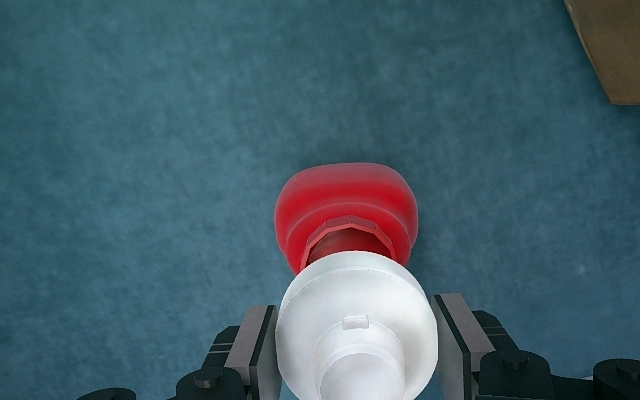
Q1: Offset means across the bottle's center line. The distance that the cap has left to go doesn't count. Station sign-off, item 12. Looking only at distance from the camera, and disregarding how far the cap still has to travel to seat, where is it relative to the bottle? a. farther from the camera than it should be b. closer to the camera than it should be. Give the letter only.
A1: b

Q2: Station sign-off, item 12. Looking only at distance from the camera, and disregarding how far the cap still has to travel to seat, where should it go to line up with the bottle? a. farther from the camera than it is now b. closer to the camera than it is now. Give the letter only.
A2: a
